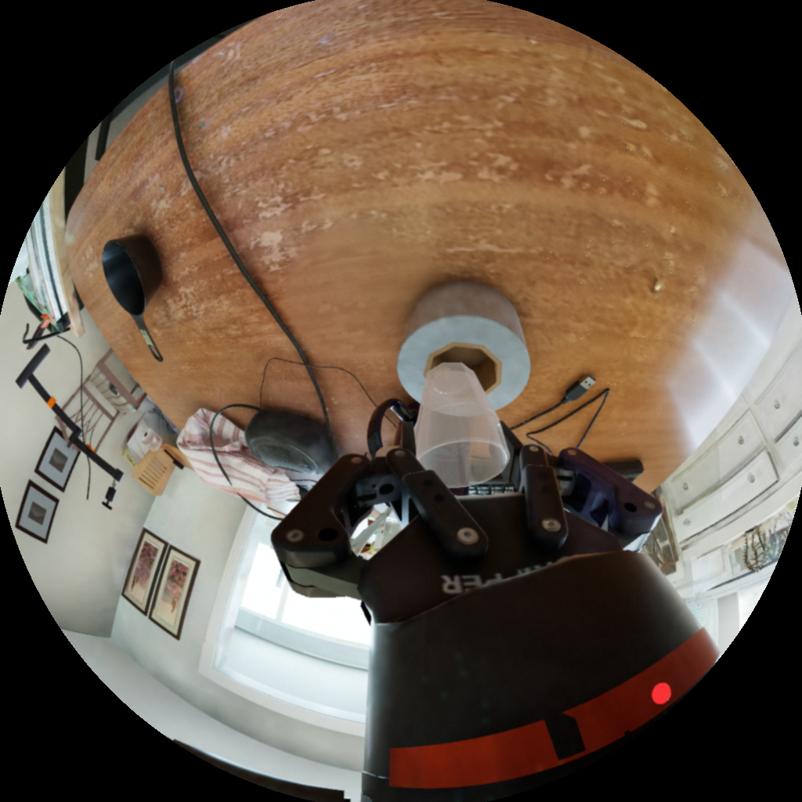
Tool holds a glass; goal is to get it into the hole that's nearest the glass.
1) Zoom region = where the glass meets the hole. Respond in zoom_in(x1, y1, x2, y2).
zoom_in(390, 290, 580, 480)
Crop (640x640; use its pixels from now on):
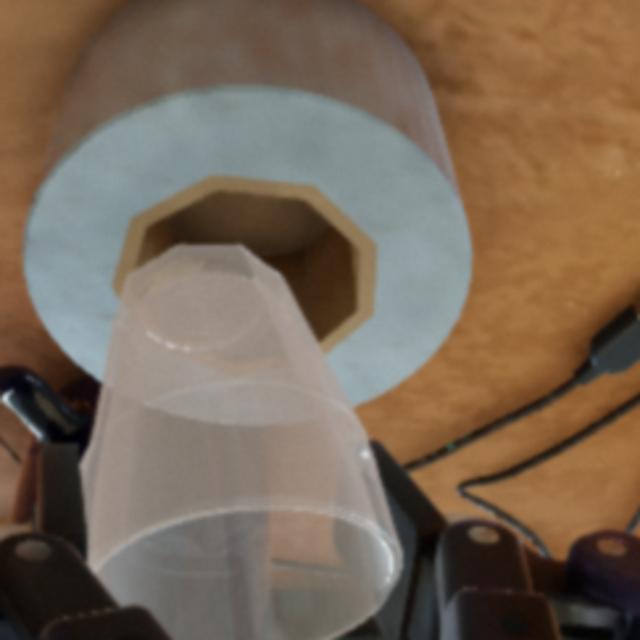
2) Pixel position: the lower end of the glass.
(200, 305)
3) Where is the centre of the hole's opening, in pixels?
(246, 283)
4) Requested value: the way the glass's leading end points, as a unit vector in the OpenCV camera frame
[0.01, -0.74, 0.67]
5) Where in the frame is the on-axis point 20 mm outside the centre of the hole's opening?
(244, 356)
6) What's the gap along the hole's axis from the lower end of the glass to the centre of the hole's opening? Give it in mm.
8.7 mm
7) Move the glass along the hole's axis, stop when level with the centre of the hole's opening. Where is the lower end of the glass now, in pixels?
(202, 275)
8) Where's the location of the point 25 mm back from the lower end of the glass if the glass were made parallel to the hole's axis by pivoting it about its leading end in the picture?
(193, 404)
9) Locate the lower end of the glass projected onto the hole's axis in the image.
(246, 313)
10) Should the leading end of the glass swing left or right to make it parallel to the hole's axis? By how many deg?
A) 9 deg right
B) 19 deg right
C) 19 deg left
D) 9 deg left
A
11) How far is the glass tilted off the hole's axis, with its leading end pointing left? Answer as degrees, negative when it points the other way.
9
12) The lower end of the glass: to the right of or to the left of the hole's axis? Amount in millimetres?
8.9 mm left
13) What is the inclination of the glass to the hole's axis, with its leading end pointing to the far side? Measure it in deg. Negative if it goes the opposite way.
0
